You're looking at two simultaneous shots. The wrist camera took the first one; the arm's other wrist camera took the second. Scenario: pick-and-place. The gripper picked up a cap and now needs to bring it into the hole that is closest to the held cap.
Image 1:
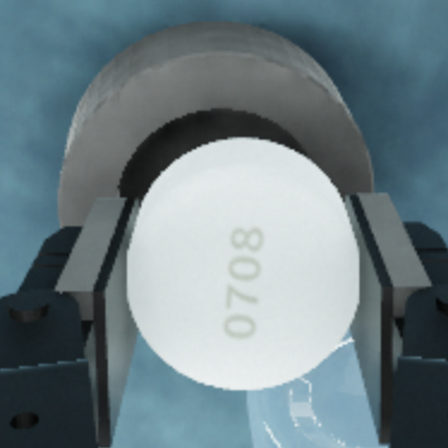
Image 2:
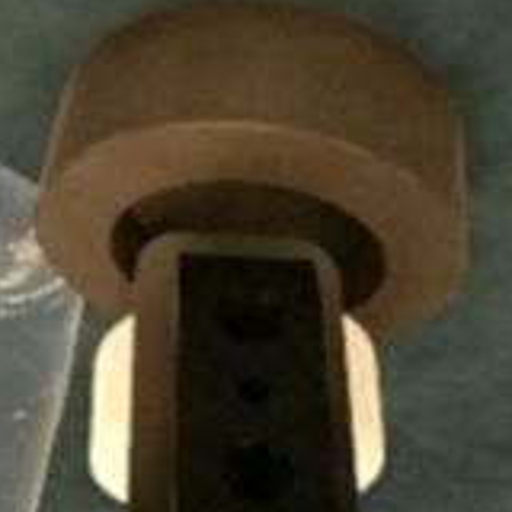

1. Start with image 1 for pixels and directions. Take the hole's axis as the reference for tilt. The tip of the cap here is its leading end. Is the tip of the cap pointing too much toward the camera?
No
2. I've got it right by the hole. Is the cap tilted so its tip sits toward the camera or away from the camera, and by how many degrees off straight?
Tip away from the camera, 7°
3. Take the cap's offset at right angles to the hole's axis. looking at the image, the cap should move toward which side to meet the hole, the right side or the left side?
the left side
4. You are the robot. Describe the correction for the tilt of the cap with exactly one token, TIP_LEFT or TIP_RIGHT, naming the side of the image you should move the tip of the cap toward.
TIP_LEFT
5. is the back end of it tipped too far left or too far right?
left
